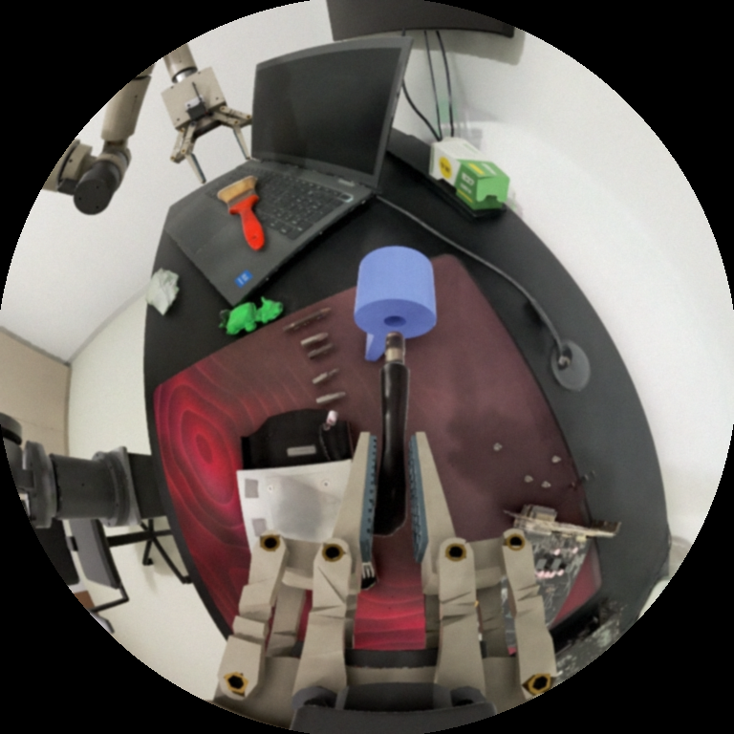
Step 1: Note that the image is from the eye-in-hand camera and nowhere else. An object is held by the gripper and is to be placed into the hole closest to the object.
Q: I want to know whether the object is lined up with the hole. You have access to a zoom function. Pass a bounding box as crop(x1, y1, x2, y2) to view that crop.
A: crop(330, 270, 470, 410)
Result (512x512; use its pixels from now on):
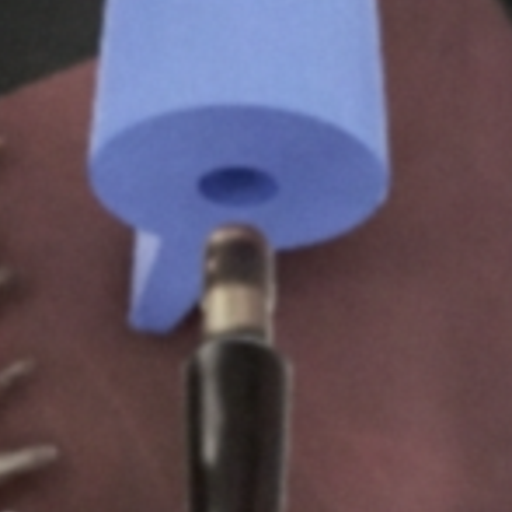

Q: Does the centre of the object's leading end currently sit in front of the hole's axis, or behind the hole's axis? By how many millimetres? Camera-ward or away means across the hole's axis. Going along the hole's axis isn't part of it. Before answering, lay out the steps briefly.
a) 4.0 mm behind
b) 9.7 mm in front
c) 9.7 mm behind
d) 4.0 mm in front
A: Leading end at [237, 239], hole at [238, 187]
Gap along the axis ≈ 11.7 mm
Pushed straight in, it lands at [239, 176]
Its miss has a component of 11.5 px toward the viewer
Scale that way ≈ 2.91 px/mm
Offset = 11.5 / 2.91 = 4.0 mm
Final answer: d

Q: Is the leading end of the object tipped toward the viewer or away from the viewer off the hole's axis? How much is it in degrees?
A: away, 10 degrees

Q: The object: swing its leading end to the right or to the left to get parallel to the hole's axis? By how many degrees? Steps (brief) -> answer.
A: Leading end at [237, 239]
30 mm back along its center line: [234, 408]
If it were straight, that would be at [231, 420]
The difference has a component of 2.8 px to the right
At about 6.73 px/mm, that's 2.8 / 6.73 = 0.4 mm
Its tail end leans asin(0.4 / 30) = 1° that way, so its leading end points to the left
Final answer: right, 1 degree

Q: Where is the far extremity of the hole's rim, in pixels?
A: [237, 207]

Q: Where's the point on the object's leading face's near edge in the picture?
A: [238, 219]

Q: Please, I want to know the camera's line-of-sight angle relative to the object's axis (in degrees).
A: 54 degrees

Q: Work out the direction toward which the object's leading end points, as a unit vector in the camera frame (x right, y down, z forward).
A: [0.07, -0.88, 0.47]

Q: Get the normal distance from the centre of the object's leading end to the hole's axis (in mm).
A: 3.9 mm
